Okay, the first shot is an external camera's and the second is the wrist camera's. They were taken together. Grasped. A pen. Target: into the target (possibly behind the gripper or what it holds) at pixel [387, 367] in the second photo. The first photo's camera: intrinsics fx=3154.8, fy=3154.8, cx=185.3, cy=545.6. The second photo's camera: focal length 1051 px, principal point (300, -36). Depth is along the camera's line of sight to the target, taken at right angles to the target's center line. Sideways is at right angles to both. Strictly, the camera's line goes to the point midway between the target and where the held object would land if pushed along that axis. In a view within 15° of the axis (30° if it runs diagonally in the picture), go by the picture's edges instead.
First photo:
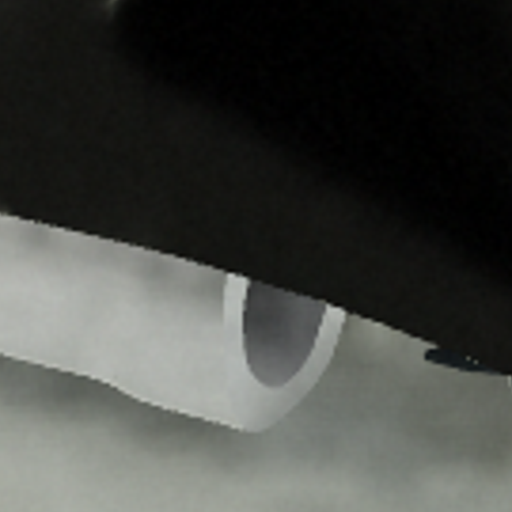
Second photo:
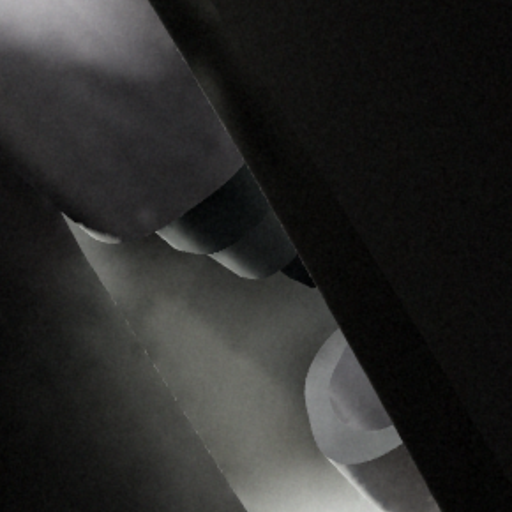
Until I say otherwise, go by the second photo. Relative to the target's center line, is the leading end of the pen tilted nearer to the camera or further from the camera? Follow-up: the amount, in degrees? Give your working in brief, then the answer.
If it were straight, the pen would be seen about 56° from end-on
It's seen about 42° from end-on
Its tail end leans 56 - 42 = 14° nearer to the camera, so its leading end points further from the camera
Answer: 14° further

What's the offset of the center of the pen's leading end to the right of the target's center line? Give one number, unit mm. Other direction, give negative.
-0.3

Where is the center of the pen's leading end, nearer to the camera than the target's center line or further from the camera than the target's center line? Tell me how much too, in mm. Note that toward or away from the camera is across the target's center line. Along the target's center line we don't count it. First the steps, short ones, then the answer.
The second photo: leading end at (314, 284), target at (387, 367)
The first photo: leading end at (425, 355), target at (288, 295)
Let g be the gap along the axis, d the offset away from the second photo's camera, and s the offset to the right in the second photo
s ≈ -0.3 mm
In the second photo it looks 8.5 mm out along the axis: 0.77 g + 0.64 d = 8.5
In the first photo it looks 1.7 mm across the axis (down is positive): 0.7 d + 0.72 s = 1.7
Solving: g = 8.8 mm, d = 2.7 mm
Answer: 2.7 mm further
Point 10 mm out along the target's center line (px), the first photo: (437, 328)
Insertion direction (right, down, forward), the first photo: [-0.86, -0.23, 0.45]
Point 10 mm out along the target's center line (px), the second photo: (320, 287)
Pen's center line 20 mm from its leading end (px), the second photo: (179, 147)
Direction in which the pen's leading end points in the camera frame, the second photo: [0.48, 0.66, 0.57]
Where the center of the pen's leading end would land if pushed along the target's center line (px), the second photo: (370, 352)
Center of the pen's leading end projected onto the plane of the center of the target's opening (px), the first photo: (297, 326)

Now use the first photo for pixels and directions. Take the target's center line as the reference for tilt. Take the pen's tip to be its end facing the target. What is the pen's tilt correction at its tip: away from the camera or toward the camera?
The tip needs 8° toward the camera.

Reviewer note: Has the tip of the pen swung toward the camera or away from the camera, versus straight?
The tip has swung 8° away from the camera.
